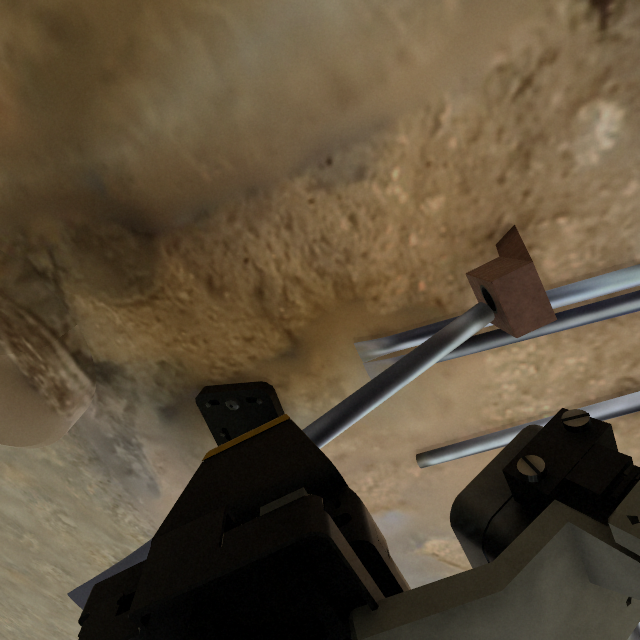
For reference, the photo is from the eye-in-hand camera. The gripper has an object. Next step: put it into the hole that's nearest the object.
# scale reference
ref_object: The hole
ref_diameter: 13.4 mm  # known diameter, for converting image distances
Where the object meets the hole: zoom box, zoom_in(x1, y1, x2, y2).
zoom_in(410, 250, 540, 380)
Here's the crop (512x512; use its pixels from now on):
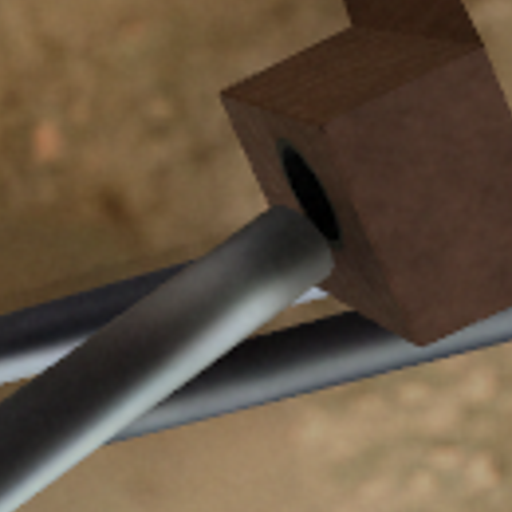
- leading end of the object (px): [297, 242]
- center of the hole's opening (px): [309, 194]
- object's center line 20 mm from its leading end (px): [180, 328]
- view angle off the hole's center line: 77 degrees
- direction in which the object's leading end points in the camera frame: [0.81, -0.54, 0.22]
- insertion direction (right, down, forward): [0.89, -0.44, -0.13]
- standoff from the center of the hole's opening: 4.2 mm
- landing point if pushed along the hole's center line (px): [328, 227]
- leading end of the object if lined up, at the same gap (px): [278, 208]

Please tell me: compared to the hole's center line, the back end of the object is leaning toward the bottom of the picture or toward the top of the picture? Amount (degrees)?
9 degrees down

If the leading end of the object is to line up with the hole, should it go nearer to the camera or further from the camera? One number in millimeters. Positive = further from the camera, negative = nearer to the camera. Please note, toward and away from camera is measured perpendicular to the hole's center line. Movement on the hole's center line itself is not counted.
0.4

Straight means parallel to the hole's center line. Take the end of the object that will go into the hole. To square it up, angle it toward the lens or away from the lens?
Toward the lens

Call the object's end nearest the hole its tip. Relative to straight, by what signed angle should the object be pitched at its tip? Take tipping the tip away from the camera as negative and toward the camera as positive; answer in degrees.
+19°
